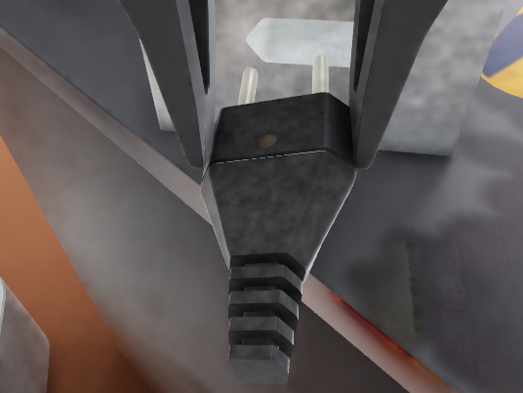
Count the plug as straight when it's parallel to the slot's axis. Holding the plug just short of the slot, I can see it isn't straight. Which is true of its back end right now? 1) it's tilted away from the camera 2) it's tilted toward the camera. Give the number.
2

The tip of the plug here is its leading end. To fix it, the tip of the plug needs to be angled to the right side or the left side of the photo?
It needs to be angled to the right side.

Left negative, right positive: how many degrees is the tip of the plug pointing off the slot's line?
-3°

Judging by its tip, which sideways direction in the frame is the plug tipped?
Left

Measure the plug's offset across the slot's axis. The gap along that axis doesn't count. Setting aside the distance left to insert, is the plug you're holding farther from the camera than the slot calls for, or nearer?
Farther

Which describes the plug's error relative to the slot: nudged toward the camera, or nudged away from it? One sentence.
It's nudged away from the camera.

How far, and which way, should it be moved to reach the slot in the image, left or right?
6.1 mm right
